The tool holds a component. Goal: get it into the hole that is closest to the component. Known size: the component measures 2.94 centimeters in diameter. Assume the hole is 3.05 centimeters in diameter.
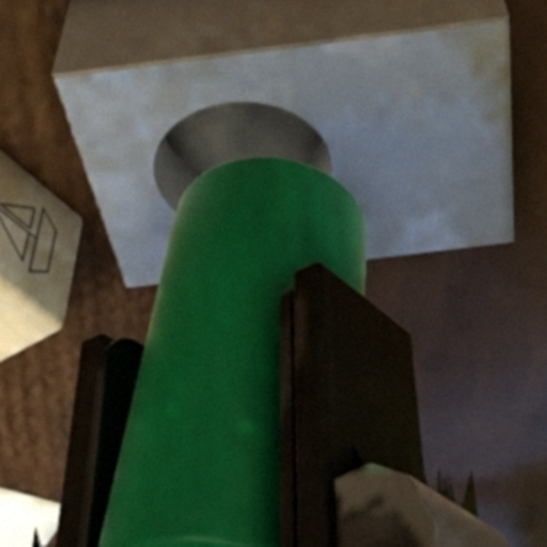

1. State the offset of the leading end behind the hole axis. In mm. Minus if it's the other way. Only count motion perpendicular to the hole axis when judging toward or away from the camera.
-6.6

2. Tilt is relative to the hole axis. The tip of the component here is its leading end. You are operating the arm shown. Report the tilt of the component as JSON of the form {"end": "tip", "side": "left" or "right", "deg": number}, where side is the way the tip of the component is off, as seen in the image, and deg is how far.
{"end": "tip", "side": "right", "deg": 6}

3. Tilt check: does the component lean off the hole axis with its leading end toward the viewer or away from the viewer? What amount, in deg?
1° toward
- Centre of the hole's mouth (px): [243, 171]
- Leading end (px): [271, 224]
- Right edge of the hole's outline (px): [332, 171]
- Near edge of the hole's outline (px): [242, 101]
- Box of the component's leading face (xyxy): [176, 154, 366, 287]
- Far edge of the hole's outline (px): [243, 234]
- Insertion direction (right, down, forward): [-0.04, -0.61, 0.79]
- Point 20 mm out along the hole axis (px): [241, 257]
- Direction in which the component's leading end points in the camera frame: [0.06, -0.62, 0.78]
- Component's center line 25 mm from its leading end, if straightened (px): [273, 356]
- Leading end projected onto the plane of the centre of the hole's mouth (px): [270, 141]
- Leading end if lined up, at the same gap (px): [241, 254]
